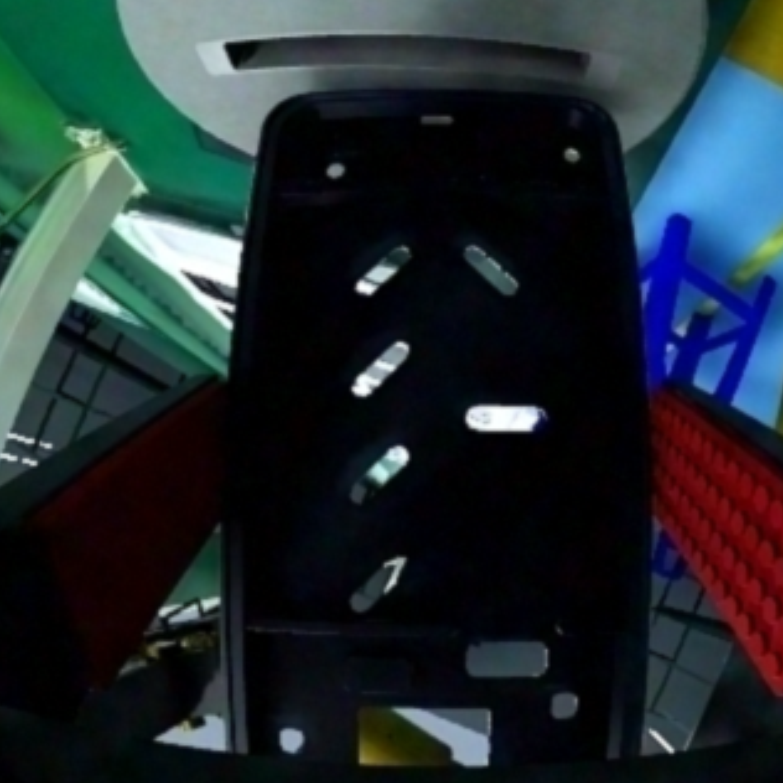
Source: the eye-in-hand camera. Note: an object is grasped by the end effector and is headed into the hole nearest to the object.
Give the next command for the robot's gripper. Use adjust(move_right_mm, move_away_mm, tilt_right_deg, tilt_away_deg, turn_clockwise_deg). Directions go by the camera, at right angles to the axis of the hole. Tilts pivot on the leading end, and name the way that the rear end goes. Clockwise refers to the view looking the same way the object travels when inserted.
adjust(-9.5, -8.7, -5, 2, -1)
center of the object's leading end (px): [440, 98]
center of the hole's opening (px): [402, 50]
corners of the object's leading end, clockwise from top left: [284, 92], [597, 97], [589, 119], [291, 114]
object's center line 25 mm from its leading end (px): [440, 190]
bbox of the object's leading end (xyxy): [284, 92, 597, 119]
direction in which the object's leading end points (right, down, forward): [0.01, -1.00, 0.10]
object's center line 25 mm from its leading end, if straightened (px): [429, 191]
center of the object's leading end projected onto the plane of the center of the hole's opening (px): [442, 82]
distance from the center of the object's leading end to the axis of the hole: 12.9 mm
